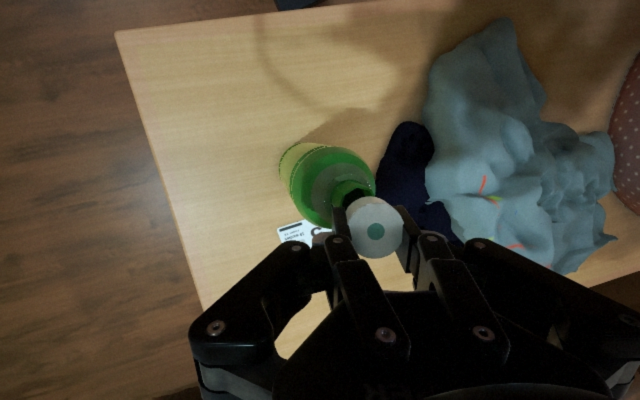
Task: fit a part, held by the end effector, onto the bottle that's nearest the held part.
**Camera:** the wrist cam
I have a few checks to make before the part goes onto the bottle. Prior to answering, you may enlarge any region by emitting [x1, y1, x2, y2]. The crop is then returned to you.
[320, 170, 420, 270]
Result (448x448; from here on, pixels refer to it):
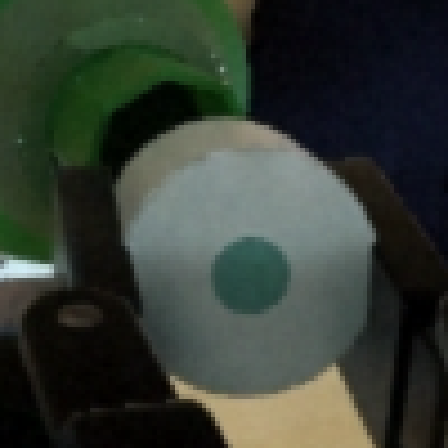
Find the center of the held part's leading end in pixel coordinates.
(217,230)
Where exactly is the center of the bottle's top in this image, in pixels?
(172,159)
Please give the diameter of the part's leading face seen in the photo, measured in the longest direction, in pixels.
233
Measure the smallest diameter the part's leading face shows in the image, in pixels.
221
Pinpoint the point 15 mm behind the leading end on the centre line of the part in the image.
(240,262)
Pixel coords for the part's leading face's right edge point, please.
(333,229)
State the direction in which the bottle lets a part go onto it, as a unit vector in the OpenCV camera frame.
[-0.21, -0.21, 0.95]
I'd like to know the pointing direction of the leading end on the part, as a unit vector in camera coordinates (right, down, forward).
[-0.02, -0.18, 0.98]
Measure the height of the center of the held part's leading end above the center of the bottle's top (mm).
7.1
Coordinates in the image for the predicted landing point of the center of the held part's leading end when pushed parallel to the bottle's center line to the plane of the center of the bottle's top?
(198,216)
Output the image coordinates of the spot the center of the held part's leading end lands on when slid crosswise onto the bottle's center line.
(191,171)
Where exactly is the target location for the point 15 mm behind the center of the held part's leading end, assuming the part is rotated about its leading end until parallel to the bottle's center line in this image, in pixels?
(264,266)
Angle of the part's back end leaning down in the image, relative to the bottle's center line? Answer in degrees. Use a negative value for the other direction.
-2
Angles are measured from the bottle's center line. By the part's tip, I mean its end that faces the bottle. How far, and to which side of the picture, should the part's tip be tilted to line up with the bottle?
11° to the left
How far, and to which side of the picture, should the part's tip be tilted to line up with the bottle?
11° to the left
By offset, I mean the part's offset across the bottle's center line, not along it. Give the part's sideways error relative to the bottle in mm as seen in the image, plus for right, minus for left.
+3.8 mm
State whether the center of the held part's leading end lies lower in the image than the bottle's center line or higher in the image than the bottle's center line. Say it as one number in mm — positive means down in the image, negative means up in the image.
+8.1
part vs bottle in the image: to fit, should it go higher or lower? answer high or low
high
